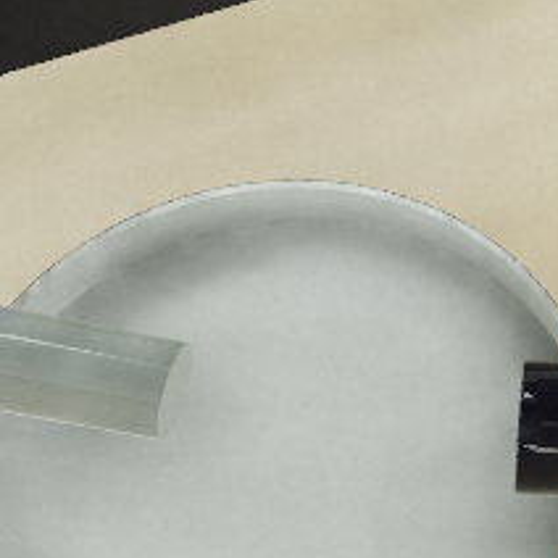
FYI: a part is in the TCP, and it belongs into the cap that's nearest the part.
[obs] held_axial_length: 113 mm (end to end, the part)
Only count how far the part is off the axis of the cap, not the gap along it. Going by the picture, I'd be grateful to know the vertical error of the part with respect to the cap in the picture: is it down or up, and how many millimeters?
Up, 2.3 mm
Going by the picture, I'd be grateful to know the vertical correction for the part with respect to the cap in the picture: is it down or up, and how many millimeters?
Down, 2.3 mm
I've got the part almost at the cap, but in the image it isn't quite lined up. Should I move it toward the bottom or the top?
bottom
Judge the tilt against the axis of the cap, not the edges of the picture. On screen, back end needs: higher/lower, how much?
Lower, 9°
